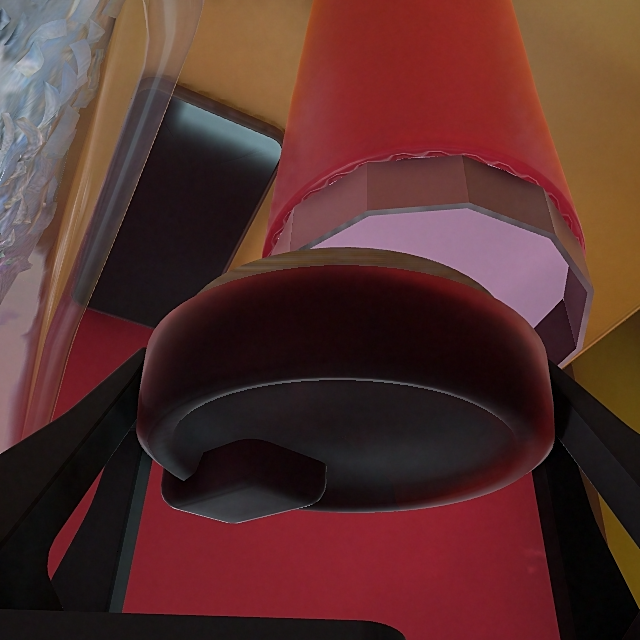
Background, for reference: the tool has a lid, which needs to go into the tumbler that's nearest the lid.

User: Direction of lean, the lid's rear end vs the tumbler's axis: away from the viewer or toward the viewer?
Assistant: Away
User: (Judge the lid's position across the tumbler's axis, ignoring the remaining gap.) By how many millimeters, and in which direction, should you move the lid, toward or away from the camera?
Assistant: 7.5 mm away from the camera
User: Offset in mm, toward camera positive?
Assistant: 7.5 mm
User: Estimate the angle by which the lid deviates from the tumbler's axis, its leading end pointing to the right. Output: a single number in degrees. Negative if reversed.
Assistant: 1
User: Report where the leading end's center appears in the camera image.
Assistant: (344,343)
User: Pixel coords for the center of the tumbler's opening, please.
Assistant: (423,330)
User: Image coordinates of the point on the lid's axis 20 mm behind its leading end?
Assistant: (342,427)
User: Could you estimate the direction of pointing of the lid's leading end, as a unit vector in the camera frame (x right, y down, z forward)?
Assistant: [0.04, -0.86, 0.51]
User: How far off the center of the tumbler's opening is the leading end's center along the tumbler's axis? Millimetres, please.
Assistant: 9.6 mm
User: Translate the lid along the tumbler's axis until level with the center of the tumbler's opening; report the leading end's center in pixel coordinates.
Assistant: (344,311)
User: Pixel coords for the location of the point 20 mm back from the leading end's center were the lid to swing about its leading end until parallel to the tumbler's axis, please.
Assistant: (342,418)
